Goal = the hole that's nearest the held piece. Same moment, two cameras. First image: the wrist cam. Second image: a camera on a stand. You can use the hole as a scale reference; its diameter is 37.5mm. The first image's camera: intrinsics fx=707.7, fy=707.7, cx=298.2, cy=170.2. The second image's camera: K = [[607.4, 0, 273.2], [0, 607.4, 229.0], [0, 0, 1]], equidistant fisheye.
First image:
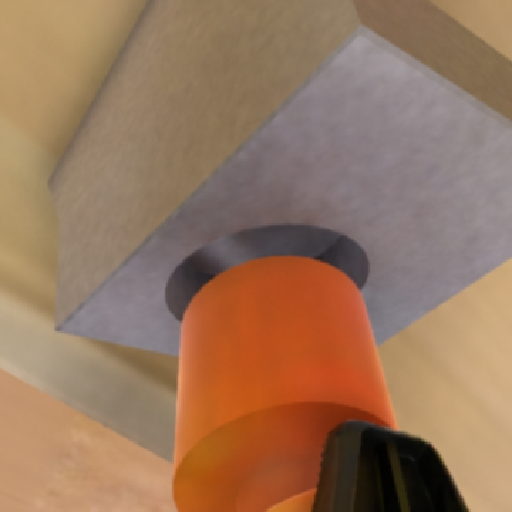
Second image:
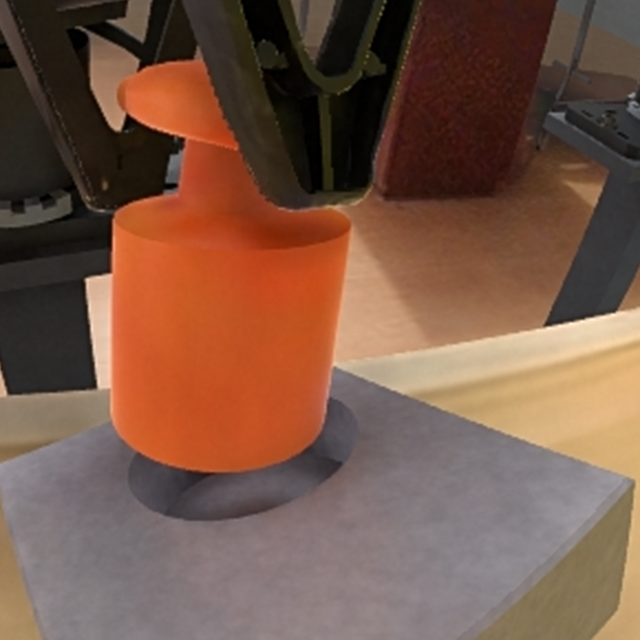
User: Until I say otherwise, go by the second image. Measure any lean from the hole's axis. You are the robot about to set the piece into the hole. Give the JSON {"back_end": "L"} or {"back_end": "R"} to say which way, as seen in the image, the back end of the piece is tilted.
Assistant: {"back_end": "R"}
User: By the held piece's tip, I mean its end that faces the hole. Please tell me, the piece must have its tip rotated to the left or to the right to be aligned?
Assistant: To the right.
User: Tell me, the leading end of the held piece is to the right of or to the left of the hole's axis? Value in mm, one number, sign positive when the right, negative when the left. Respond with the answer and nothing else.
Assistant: -1.8
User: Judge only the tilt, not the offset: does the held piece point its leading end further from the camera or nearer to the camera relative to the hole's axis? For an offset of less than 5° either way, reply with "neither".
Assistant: further
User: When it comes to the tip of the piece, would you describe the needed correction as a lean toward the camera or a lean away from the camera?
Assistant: Toward
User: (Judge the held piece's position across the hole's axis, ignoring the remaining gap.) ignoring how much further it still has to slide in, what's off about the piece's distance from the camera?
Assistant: it's too far
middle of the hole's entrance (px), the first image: (269, 286)
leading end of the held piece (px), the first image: (274, 327)
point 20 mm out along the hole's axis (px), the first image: (288, 390)
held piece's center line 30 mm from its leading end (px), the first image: (301, 480)
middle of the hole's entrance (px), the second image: (241, 446)
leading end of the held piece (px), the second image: (218, 407)
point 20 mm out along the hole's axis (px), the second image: (209, 332)
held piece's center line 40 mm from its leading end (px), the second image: (223, 147)
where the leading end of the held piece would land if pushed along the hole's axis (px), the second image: (229, 445)
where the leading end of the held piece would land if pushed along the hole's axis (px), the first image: (268, 293)
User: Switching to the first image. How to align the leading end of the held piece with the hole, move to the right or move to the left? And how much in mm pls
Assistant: right, 0.4 mm
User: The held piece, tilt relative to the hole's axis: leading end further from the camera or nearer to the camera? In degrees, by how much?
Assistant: further, 16°
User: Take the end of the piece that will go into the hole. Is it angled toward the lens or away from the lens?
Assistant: Away from the lens
